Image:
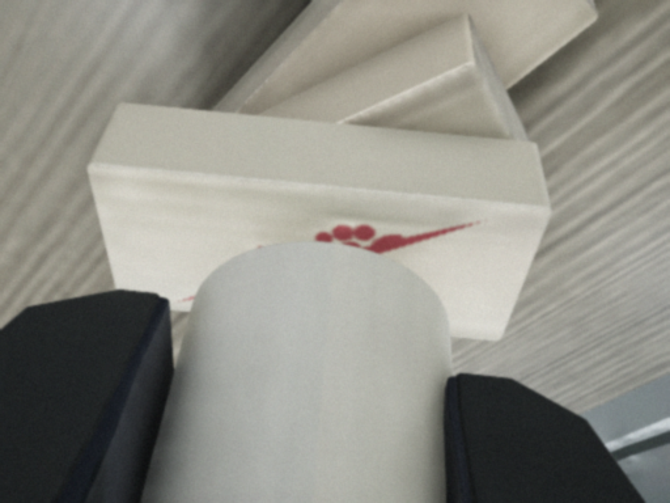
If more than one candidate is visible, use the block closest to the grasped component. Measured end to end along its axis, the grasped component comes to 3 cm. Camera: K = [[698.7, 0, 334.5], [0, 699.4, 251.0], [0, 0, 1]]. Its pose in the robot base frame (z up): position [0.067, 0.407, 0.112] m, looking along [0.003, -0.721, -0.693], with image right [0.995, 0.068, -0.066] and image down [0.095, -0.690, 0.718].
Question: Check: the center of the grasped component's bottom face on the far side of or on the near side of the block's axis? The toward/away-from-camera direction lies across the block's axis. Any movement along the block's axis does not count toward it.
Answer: near side

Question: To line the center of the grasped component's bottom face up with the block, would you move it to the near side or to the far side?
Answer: far side

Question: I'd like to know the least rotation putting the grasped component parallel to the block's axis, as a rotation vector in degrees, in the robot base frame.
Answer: [0, 0, 0]

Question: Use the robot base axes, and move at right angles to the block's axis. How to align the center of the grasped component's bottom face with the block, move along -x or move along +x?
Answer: -x

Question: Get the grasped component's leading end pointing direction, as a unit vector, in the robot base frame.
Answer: [0.00, -0.01, -1.00]

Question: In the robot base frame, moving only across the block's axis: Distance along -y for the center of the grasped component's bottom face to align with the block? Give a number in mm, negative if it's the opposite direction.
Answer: 10.9

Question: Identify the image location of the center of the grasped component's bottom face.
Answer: (319, 331)

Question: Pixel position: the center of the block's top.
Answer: (314, 263)

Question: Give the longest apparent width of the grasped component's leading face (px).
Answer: 258

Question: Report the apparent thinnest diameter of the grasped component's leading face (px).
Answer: 160

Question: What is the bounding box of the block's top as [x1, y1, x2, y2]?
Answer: [83, 164, 555, 343]

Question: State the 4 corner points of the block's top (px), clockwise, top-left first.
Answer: (83, 164), (555, 210), (501, 343), (118, 307)

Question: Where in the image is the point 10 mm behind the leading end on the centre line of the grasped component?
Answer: (312, 407)

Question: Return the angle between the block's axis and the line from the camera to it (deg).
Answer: 47

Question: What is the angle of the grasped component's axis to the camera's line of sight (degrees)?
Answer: 52

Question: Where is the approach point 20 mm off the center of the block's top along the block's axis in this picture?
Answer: (300, 380)

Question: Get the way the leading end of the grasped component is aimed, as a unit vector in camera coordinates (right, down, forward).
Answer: [0.06, -0.71, 0.70]

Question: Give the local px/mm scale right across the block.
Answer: 6.9

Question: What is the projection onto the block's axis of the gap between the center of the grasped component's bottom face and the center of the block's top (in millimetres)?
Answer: 20.4

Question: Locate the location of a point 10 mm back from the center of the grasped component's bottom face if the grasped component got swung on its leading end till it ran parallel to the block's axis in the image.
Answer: (312, 408)
